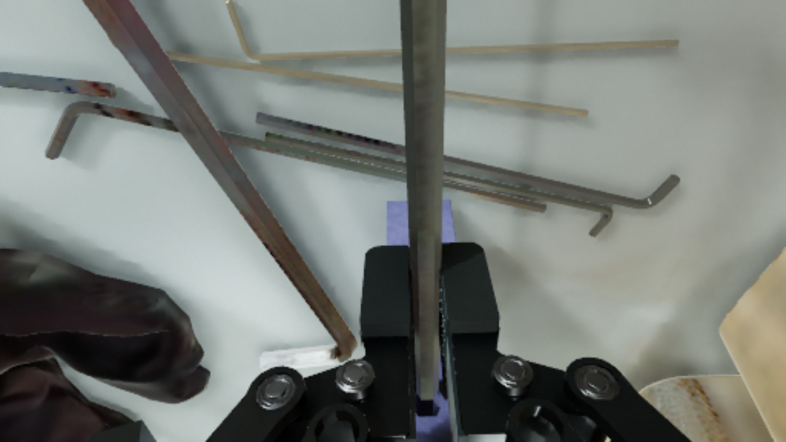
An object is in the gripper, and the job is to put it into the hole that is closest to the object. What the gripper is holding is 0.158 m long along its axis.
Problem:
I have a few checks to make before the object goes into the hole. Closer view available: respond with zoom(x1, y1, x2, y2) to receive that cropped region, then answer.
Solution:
zoom(330, 282, 490, 442)
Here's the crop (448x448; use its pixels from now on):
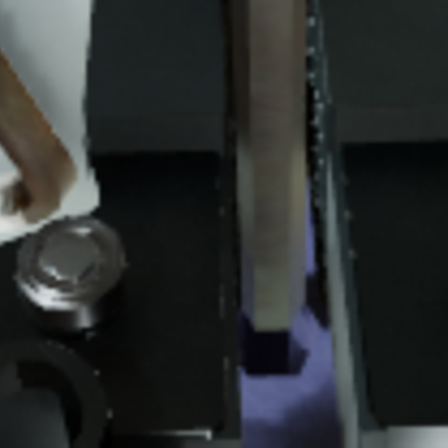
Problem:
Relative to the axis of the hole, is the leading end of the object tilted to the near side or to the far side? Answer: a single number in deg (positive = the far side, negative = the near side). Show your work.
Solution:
If it were straight, the object would be seen about 24° from end-on
It's seen about 31° from end-on
Its tail end leans 31 - 24 = 7° to the far side, so its leading end points to the near side
=> -7
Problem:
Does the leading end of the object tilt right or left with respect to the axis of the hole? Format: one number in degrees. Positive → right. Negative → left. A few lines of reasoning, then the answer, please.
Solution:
Leading end at (271, 305)
30 mm back along its center line: (268, 50)
If it were straight, that would be at (280, 95)
The difference has a component of 14.6 px left
At about 16.05 px/mm, that's 14.6 / 16.05 = 0.9 mm
Its tail end leans asin(0.9 / 30) = 2° that way, so its leading end points right
=> 2
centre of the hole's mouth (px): (270, 329)
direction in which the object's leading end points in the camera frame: [0.05, 0.77, 0.63]
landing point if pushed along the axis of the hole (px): (270, 329)
